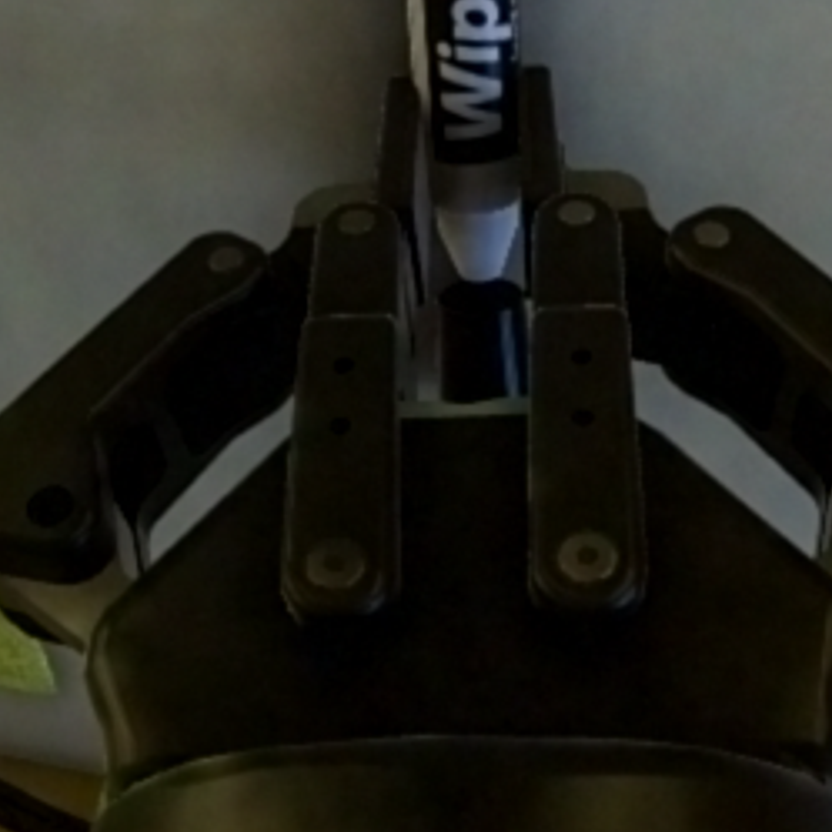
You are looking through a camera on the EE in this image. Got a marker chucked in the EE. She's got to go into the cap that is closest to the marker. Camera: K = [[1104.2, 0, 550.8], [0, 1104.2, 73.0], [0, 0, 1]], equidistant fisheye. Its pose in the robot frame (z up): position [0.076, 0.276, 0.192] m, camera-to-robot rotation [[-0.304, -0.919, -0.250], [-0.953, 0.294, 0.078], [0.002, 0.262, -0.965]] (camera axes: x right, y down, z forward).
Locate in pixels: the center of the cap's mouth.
(480, 295)
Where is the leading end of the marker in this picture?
(480, 269)
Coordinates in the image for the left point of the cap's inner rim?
(440, 298)
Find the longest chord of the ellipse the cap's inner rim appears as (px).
80 px
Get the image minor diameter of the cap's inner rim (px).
35 px
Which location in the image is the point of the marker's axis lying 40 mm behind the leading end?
(468, 69)
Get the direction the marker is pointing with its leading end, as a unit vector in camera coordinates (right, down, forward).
[0.03, 0.93, 0.37]
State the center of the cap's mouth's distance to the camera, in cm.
20.4 cm
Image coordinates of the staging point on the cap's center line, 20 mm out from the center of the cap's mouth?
(472, 194)
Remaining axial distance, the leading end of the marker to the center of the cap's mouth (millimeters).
4 mm
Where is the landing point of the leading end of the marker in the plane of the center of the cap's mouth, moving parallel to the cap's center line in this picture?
(482, 287)
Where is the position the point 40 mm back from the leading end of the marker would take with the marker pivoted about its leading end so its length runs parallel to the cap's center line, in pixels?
(465, 60)
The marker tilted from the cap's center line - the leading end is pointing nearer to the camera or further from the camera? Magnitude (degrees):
Further, 7.1 deg
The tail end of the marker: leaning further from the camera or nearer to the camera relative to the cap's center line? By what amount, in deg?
Nearer, 7.1 deg
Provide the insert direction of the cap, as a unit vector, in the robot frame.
[-0.97, 0.26, 0.00]
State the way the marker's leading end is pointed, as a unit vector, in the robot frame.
[-0.95, 0.28, -0.12]
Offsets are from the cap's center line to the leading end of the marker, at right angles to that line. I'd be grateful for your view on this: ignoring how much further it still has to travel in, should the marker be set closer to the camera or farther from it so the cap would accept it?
closer
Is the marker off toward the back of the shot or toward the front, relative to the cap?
Toward the back
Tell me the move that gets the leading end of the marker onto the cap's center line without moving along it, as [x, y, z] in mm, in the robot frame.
[0.0, 0.1, 3.2]
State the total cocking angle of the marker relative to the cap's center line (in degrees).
7.1 deg
